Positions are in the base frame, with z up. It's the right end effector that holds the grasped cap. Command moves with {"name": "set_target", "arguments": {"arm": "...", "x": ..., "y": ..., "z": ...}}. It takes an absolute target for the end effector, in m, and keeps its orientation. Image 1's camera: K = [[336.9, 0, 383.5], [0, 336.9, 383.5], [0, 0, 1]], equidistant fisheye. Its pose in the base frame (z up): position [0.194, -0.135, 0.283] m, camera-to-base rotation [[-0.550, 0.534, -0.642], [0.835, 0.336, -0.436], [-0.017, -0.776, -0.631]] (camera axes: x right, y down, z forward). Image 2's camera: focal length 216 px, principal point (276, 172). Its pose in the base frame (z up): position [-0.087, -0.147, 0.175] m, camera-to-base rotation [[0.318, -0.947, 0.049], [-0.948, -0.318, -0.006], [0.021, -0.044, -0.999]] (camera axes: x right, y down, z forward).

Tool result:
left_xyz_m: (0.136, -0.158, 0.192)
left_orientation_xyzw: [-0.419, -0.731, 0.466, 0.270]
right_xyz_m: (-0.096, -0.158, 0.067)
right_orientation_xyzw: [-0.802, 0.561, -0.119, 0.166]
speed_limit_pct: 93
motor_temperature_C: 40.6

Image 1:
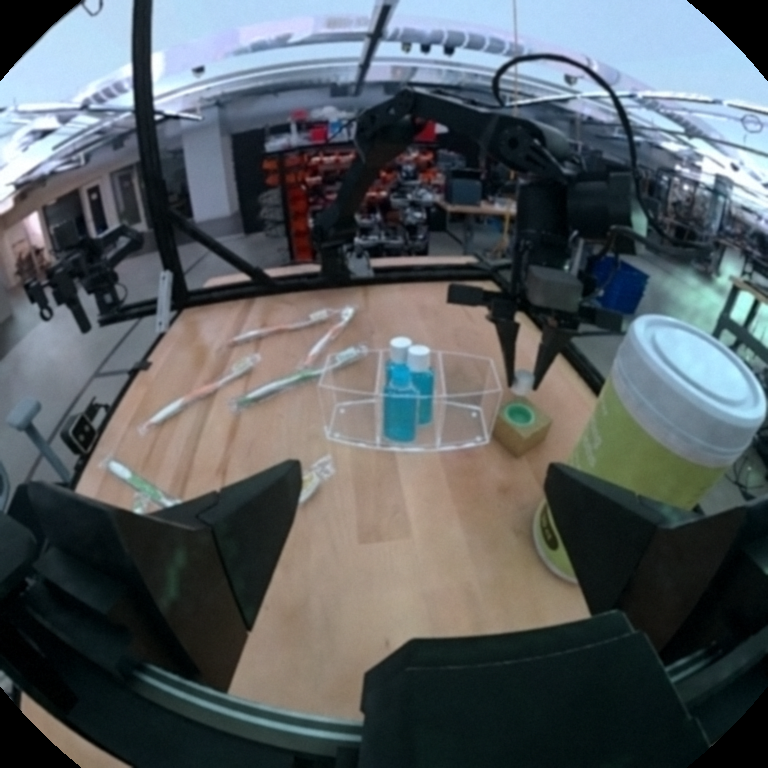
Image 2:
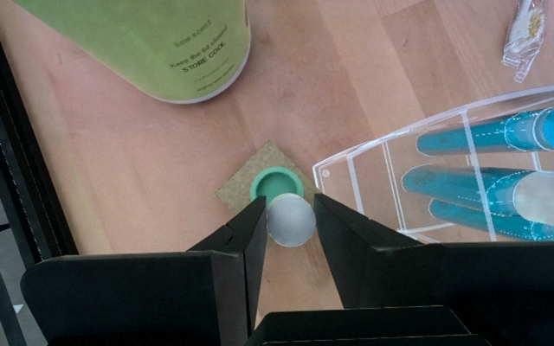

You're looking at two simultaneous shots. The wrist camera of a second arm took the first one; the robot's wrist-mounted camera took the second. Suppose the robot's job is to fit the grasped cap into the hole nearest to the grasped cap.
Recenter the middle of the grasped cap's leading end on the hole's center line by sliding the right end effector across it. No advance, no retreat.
{"name": "set_target", "arguments": {"arm": "right", "x": -0.088, "y": -0.150, "z": 0.067}}
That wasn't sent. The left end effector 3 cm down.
{"name": "set_target", "arguments": {"arm": "left", "x": 0.136, "y": -0.158, "z": 0.162}}
